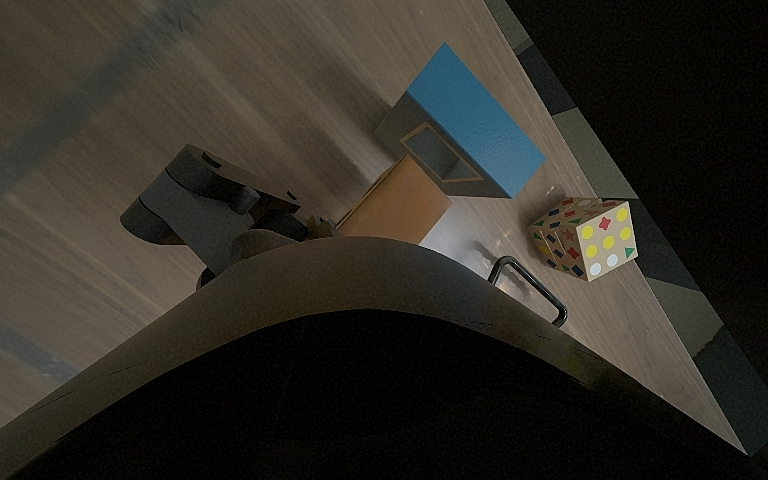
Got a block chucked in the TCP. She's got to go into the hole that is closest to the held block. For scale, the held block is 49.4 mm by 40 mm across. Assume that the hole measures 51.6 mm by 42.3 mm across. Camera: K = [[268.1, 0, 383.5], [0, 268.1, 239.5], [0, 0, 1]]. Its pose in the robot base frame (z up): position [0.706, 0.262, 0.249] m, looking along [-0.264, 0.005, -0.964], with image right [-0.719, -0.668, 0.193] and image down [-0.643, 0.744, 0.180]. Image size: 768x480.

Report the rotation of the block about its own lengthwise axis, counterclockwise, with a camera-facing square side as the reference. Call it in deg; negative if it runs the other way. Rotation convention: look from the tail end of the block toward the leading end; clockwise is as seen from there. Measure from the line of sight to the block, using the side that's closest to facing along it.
-10

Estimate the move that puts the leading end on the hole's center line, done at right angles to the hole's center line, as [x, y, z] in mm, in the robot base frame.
[0.1, 0.0, -0.7]

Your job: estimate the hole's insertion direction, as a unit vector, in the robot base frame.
[0.06, -1.00, 0.00]

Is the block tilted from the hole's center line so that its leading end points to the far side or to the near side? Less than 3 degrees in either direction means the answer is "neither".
far side

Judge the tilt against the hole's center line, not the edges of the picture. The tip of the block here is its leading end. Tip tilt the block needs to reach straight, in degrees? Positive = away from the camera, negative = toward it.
-13°
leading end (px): (414, 186)
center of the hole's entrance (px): (436, 157)
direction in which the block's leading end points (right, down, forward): [0.64, -0.74, 0.20]
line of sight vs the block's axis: 66 degrees
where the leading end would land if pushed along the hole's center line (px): (436, 157)
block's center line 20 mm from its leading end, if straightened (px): (395, 209)
